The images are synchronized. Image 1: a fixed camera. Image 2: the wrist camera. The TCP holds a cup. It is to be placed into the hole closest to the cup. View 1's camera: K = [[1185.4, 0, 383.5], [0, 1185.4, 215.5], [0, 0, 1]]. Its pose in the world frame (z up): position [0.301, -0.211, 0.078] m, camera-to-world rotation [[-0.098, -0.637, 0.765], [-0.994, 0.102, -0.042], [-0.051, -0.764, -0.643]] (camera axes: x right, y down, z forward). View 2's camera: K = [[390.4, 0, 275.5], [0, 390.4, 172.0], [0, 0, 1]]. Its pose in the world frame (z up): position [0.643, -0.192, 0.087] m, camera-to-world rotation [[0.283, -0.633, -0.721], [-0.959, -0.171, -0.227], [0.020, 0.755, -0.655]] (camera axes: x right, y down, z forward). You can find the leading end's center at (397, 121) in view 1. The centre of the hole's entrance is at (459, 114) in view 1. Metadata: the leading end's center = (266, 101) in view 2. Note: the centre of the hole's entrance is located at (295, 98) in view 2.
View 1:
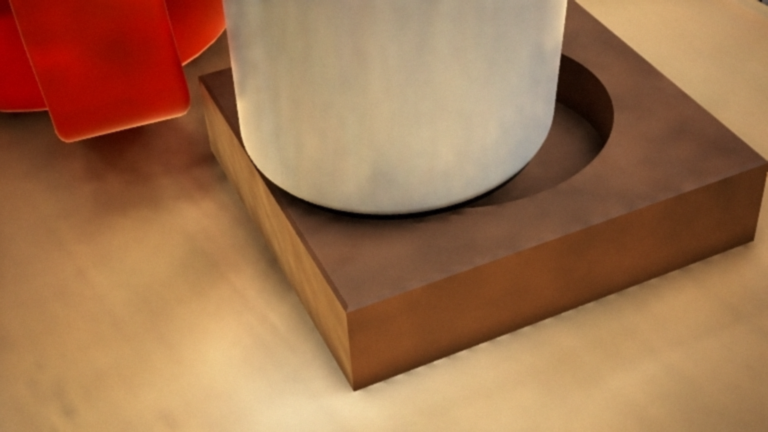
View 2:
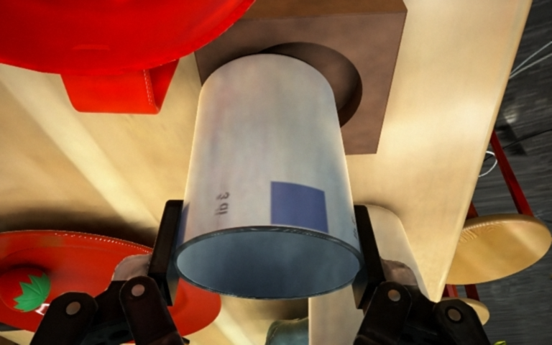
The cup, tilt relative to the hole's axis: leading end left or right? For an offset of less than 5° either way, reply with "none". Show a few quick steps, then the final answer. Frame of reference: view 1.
Leading end at (397, 121)
30 mm back along its center line: (394, 9)
If it were straight, that would be at (391, 3)
The difference has a component of 2.9 px right
At about 4.83 px/mm, that's 2.9 / 4.83 = 0.6 mm
Its rear end leans asin(0.6 / 30) = 1° that way, so its leading end points left
Final answer: none

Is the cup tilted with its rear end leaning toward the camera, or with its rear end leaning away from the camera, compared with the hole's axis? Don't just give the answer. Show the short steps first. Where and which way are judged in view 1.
Leading end at (397, 121)
30 mm back along its center line: (394, 9)
If it were straight, that would be at (391, 3)
The difference has a component of 5.0 px toward the camera
At about 2.46 px/mm, that's 5.0 / 2.46 = 2.0 mm
Its rear end leans asin(2.0 / 30) = 4° that way, so its leading end points away from the camera
Final answer: toward

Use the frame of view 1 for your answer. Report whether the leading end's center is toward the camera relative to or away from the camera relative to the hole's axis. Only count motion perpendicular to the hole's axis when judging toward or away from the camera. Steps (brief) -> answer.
View 1: leading end at (397, 121), hole at (459, 114)
View 2: leading end at (266, 101), hole at (295, 98)
Let g be the gap along the axis, d the offset away from view 1's camera, and s the offset to the right in view 1
s ≈ -14.0 mm
In view 1 it looks -1.4 mm out along the axis: 0.82 g + 0.58 d + 0.02 s = -1.4
In view 2 it looks 0.4 mm out along the axis: 0.62 g - 0.69 d + 0.37 s = 0.4
Solving: g = 2.7 mm, d = -5.7 mm
Final answer: toward

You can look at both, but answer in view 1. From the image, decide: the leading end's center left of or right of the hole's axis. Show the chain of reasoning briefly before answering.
Leading end at (397, 121), hole at (459, 114)
Gap along the axis ≈ 2.7 mm
Pushed straight in, it lands at (397, 131)
Its miss has a component of 61.9 px left
Scale that way ≈ 4.41 px/mm
Offset = 61.9 / 4.41 = 14.0 mm
Final answer: left

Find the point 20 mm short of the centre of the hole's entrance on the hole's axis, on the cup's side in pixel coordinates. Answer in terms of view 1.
(458, 39)

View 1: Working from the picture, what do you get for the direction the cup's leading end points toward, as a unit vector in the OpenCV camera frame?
[0.03, 0.72, 0.69]

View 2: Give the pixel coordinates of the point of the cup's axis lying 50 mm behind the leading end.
(266, 178)

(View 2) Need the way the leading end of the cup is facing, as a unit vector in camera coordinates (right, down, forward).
[-0.01, -0.80, 0.60]

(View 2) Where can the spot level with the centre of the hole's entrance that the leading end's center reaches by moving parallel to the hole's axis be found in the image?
(266, 98)

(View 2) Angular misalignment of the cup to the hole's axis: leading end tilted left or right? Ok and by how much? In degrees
right, 1°
